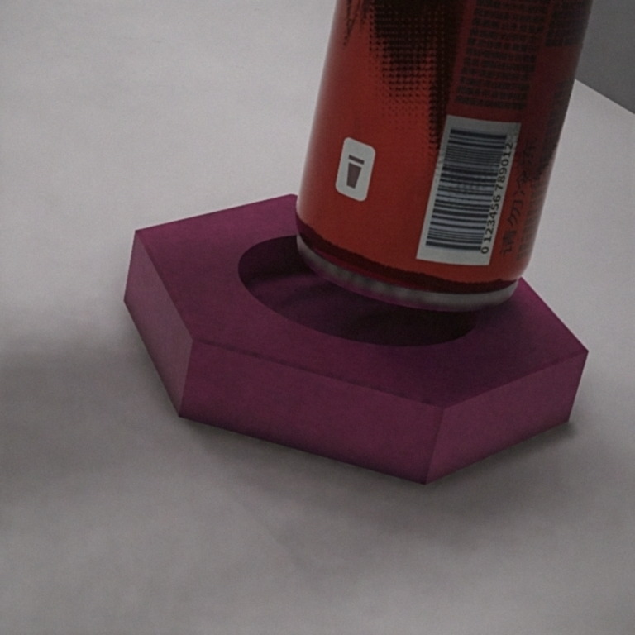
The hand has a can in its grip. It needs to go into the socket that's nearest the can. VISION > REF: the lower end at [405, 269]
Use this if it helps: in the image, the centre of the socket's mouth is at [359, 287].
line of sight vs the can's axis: 71 degrees
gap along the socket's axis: 4 mm
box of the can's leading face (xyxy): [296, 230, 513, 313]
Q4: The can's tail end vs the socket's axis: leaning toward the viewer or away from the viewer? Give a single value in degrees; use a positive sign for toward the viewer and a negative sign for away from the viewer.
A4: -4
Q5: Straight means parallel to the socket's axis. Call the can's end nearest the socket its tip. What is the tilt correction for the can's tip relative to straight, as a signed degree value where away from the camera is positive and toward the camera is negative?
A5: +4°
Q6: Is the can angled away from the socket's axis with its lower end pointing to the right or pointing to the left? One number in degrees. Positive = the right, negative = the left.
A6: 1
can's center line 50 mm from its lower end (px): [448, 67]
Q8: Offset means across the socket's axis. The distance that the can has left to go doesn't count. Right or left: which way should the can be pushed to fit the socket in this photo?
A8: It should be pushed to the left.
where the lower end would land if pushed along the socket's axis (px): [401, 284]
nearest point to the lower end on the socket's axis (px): [362, 272]
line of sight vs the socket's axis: 66 degrees
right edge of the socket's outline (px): [480, 315]
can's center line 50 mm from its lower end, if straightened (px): [451, 72]
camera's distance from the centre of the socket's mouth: 42.7 cm
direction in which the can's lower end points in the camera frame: [-0.18, 0.92, 0.35]
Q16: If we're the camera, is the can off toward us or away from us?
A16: away from us
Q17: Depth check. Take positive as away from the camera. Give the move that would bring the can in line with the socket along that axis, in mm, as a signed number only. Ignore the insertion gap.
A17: -7
